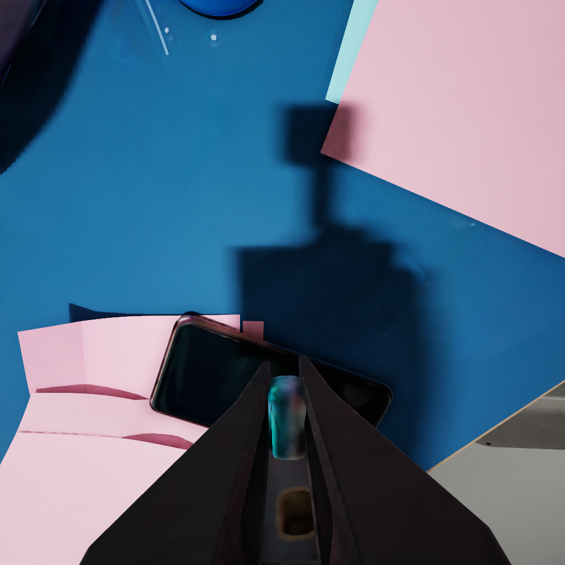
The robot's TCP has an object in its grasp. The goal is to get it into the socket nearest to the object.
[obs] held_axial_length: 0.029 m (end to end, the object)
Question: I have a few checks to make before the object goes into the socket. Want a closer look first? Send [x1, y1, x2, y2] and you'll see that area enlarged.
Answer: [180, 315, 430, 565]
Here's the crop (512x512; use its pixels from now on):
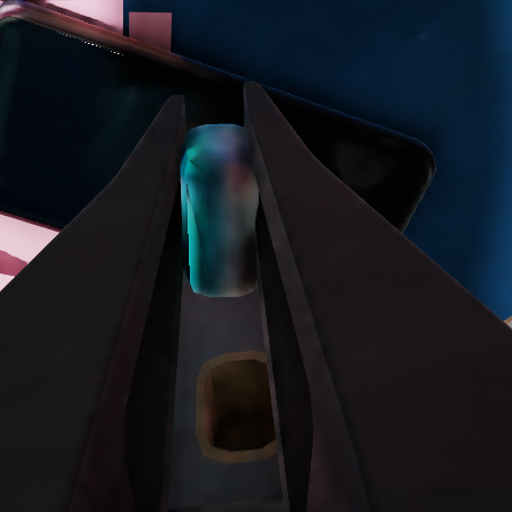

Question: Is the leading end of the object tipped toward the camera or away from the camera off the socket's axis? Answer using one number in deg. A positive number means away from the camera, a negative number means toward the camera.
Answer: -7

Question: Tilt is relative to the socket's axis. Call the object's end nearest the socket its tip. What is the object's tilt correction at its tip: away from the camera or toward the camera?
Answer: The tip needs 7° away from the camera.

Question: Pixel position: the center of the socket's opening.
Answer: (240, 402)

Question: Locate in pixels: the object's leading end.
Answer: (222, 275)

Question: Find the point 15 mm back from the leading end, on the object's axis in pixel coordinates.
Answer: (220, 202)

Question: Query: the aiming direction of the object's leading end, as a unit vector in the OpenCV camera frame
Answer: [0.03, 1.00, 0.08]

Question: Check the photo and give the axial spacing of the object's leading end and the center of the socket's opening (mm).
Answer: 32.0 mm

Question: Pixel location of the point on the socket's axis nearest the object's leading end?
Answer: (221, 275)

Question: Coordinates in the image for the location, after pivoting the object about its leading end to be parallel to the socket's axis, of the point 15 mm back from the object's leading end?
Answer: (212, 209)
